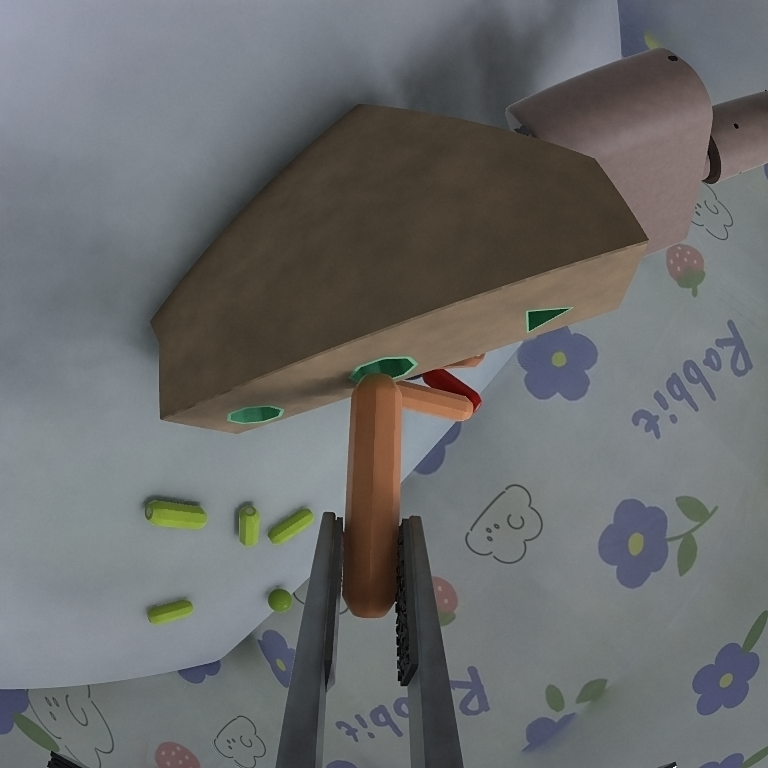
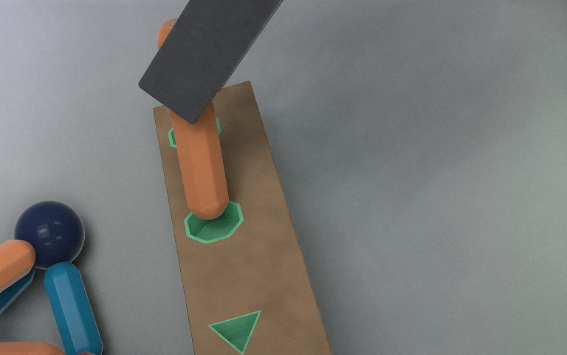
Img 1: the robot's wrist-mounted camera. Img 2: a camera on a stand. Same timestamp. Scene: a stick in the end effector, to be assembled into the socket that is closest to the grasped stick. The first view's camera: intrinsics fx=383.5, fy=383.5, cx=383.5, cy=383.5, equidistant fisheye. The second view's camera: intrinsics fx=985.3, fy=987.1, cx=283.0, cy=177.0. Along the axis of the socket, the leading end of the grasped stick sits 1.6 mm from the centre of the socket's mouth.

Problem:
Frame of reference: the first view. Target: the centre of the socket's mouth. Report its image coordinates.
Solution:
(383, 371)

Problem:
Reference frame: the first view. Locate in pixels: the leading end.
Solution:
(377, 378)

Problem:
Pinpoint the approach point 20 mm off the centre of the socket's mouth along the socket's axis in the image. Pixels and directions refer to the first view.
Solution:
(395, 423)

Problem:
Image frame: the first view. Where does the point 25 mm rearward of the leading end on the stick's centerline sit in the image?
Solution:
(374, 444)

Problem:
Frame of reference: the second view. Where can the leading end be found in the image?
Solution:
(209, 212)

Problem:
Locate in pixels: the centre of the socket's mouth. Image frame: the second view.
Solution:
(213, 220)

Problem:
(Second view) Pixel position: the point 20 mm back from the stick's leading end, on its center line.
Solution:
(202, 171)

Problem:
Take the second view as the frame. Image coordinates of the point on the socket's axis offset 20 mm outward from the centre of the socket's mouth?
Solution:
(201, 186)

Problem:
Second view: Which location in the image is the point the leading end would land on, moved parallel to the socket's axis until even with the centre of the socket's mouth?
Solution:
(210, 215)

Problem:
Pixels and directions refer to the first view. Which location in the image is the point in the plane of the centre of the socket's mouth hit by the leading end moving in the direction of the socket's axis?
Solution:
(376, 374)

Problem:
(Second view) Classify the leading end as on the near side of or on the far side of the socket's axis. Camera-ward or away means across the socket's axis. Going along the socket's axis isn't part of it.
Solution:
Far side

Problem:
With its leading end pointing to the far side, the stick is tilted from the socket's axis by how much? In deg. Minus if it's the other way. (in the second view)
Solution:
-12

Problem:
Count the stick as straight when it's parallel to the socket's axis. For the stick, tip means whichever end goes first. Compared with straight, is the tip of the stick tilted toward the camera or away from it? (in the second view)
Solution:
The tip is tilted 12° toward the camera.
